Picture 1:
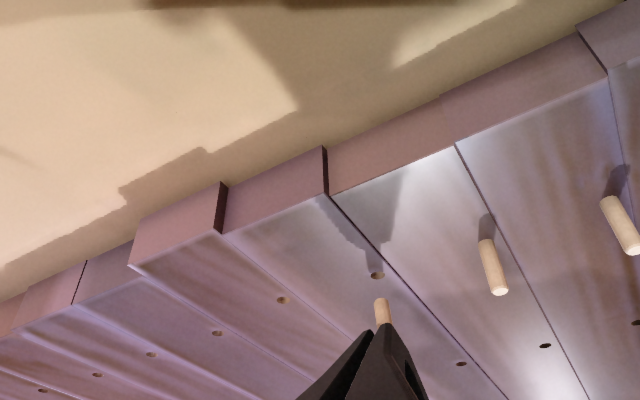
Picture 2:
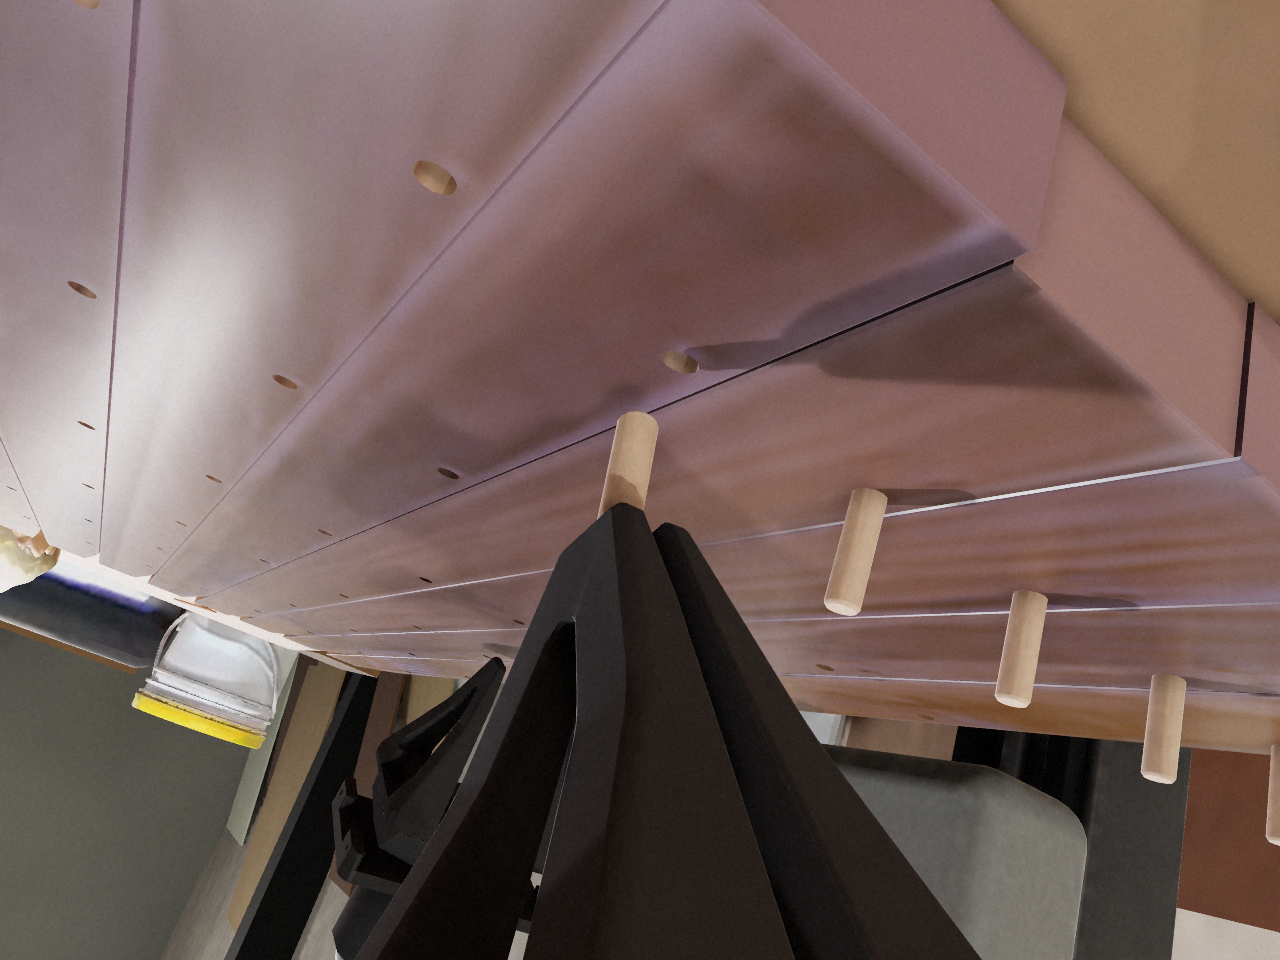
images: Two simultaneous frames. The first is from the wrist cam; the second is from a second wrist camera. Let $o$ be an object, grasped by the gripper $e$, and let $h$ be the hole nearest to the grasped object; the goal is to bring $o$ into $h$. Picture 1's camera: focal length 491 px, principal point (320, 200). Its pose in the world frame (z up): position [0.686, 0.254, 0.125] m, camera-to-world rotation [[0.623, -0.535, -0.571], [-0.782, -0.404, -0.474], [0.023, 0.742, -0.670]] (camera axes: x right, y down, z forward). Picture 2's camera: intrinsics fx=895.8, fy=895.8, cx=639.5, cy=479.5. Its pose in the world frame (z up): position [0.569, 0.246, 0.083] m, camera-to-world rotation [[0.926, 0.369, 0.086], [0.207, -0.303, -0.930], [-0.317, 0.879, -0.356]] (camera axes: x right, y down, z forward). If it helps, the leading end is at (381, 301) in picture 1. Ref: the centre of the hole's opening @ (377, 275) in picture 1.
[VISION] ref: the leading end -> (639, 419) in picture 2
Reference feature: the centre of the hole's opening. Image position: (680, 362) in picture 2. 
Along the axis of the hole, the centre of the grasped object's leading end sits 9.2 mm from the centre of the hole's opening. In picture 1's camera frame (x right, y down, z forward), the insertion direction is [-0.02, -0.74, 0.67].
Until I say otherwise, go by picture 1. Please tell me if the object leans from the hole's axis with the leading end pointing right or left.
Left
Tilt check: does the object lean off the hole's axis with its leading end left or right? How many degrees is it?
2° left
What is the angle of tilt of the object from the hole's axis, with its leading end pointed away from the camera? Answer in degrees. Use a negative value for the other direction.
9
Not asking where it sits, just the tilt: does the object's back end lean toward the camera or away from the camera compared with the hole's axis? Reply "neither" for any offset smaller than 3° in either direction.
Toward
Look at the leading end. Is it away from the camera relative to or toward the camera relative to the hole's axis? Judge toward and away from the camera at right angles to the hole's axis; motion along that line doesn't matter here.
Away
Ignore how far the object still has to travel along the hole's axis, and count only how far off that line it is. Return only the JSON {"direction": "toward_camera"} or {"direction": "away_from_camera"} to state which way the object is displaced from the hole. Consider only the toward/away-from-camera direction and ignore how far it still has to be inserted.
{"direction": "away_from_camera"}
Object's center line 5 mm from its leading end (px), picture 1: (382, 312)
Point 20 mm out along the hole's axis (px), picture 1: (383, 323)
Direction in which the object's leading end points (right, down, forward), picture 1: [-0.03, -0.62, 0.79]
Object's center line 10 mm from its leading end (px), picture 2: (626, 484)
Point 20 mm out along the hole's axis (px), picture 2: (633, 490)
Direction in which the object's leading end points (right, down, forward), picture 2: [0.17, -0.89, 0.43]
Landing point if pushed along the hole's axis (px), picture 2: (659, 363)
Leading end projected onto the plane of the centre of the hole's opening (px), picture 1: (378, 280)
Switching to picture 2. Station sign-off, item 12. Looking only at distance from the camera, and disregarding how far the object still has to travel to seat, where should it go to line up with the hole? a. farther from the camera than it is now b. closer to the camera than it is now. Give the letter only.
b
